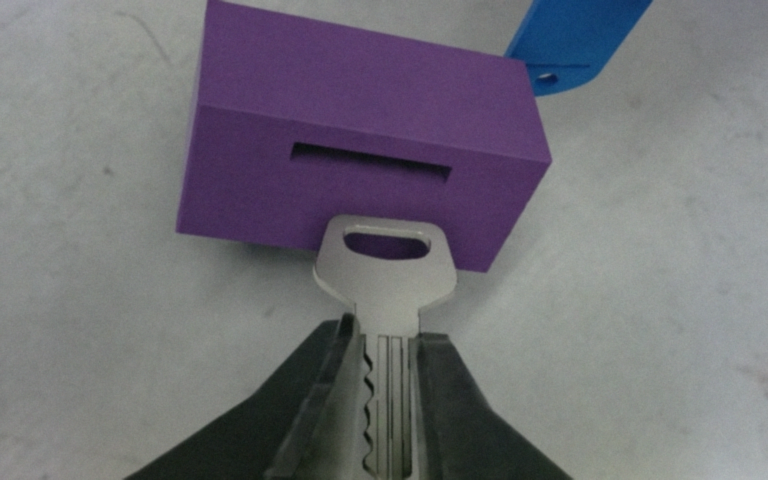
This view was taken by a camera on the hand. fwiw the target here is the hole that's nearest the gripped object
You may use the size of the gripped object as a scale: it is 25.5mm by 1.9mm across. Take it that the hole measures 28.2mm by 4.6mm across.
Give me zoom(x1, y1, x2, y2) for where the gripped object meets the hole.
zoom(140, 20, 600, 480)
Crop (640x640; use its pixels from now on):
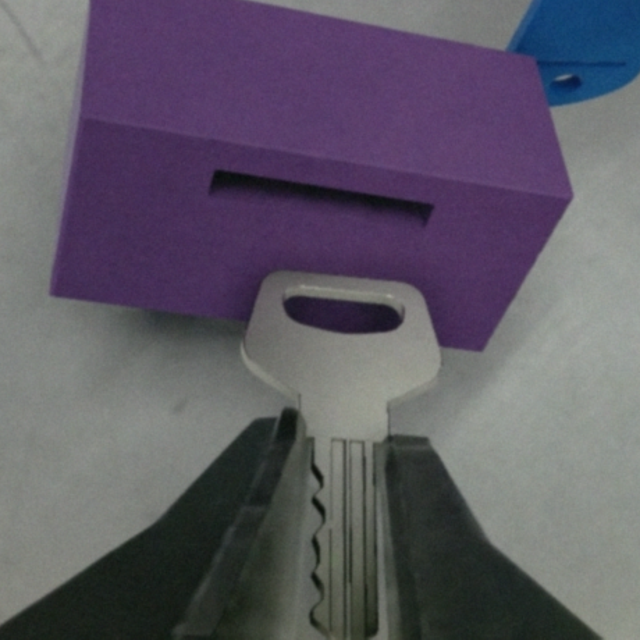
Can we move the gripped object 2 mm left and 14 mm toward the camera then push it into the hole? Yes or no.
No. Swing the gripped object's rear end 4° right, pivoting on its leading end. Roll it 7° clockwise, as seen from its rear end. Then make that move, and slide it straight in.
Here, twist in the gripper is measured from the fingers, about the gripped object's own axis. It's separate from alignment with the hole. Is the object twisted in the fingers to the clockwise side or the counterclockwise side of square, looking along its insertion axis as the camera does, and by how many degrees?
the clockwise side, 11 degrees
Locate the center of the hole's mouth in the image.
(323, 200)
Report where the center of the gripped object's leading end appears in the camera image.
(342, 279)
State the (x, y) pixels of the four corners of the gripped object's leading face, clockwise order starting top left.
(265, 266), (420, 282), (417, 291), (264, 275)
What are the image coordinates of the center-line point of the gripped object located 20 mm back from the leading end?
(342, 405)
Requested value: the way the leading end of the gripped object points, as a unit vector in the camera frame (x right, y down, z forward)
[0.00, -0.78, 0.62]
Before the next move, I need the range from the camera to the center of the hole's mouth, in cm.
15.2 cm
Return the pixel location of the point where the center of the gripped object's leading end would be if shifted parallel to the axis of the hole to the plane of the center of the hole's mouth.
(342, 273)
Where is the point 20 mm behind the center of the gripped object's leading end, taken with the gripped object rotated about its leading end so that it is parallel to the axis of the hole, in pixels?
(355, 401)
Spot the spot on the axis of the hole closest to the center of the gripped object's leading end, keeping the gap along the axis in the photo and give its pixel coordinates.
(323, 206)
